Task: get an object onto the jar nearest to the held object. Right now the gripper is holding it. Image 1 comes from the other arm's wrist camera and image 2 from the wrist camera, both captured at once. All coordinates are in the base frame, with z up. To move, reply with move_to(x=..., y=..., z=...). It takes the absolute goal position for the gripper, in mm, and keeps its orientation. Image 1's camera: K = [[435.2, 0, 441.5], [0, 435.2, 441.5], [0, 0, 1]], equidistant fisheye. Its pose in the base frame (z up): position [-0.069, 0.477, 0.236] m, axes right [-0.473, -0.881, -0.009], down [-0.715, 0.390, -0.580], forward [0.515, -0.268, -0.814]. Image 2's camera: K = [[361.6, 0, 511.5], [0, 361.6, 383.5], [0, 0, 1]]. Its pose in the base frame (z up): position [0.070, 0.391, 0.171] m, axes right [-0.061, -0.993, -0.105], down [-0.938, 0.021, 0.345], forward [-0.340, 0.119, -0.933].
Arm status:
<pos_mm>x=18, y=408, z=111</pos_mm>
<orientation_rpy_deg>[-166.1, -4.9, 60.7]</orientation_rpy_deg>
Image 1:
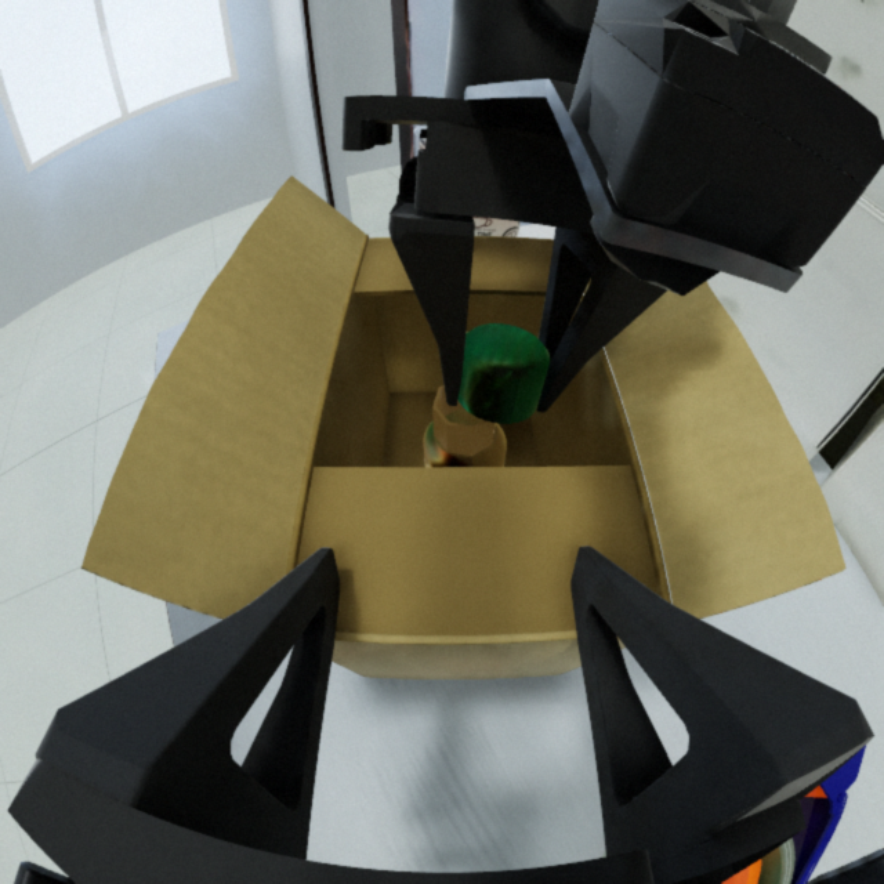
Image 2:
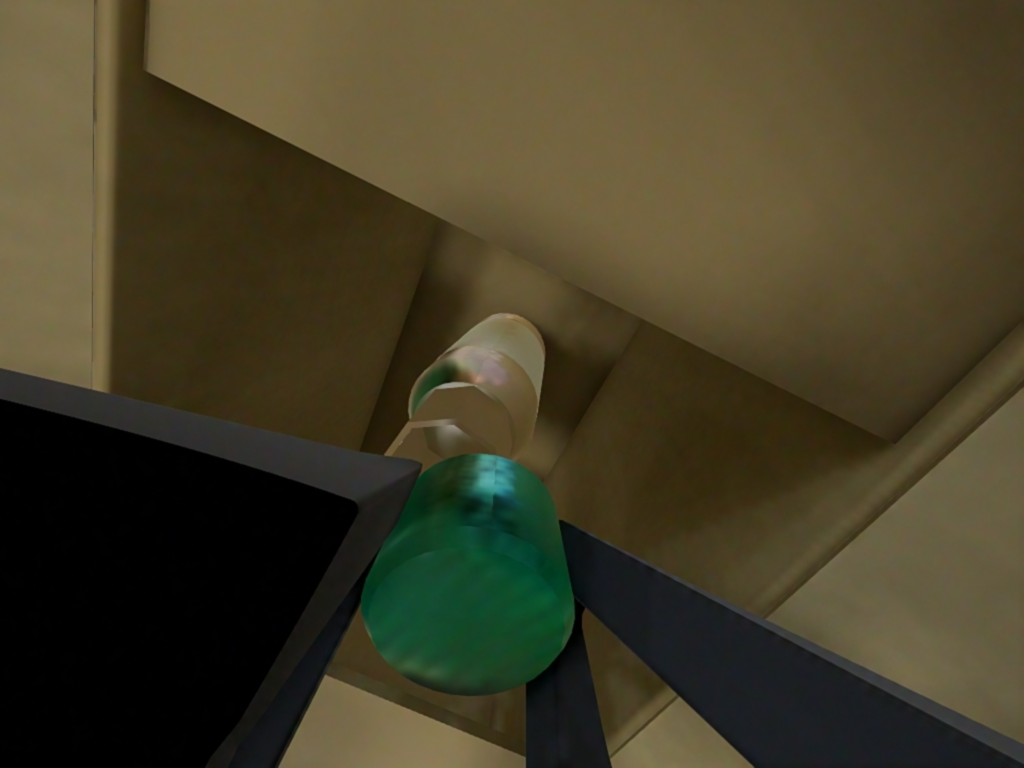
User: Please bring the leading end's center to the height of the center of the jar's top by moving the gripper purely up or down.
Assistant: move_to(x=18, y=408, z=104)
